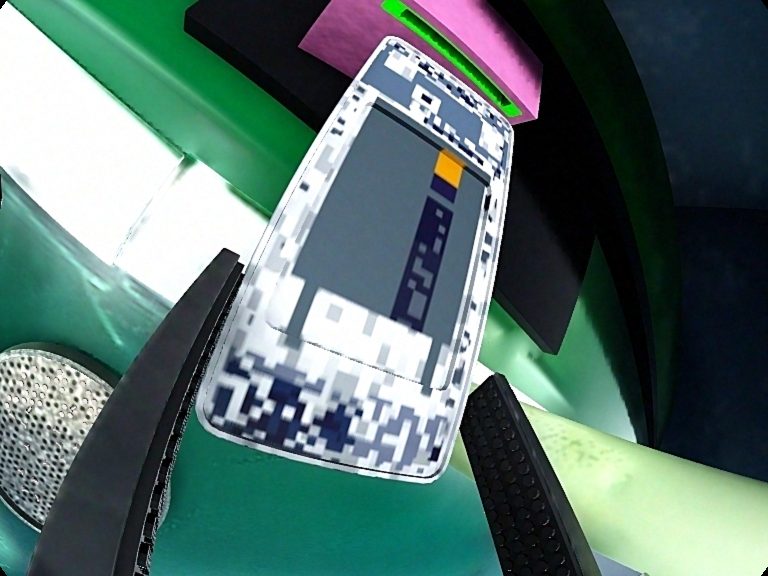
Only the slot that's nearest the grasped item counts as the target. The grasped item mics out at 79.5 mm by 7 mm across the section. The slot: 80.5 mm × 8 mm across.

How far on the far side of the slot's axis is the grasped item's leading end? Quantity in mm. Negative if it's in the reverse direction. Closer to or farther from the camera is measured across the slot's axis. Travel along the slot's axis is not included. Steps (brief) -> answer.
Leading end at x=453, y=82, slot at x=460, y=60
Gap along the axis ≈ 20.0 mm
Pushed straight in, it lands at x=461, y=57
Its miss has a component of 3.2 px to the near side
Scale that way ≈ 1.29 px/mm
Offset = 3.2 / 1.29 = 2.5 mm
=> -2.5
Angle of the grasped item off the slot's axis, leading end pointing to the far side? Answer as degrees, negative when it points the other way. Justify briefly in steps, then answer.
If it were straight, the grasped item would be seen about 47° from end-on
It's seen about 33° from end-on
Its back end leans 47 - 33 = 14° to the near side, so its leading end points to the far side
=> +14
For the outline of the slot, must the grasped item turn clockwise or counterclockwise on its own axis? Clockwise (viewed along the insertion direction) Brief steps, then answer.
Across its leading end, its midline runs from x=392, y=39 to x=506, y=125
Matched to the slot, that would run from x=399, y=32 to x=497, y=130
So it's rolled about 10° counterclockwise
=> clockwise
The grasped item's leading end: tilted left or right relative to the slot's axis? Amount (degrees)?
0 degrees
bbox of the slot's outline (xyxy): [397, 8, 511, 107]
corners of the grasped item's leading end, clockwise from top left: x=396, y=34, x=510, y=122, x=501, y=128, x=388, y=44
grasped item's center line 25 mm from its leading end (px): x=444, y=110
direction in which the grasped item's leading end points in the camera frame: [0.30, -0.90, 0.32]
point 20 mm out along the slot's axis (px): x=452, y=85
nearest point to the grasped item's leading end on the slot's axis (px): x=452, y=85
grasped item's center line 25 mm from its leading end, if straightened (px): x=441, y=119
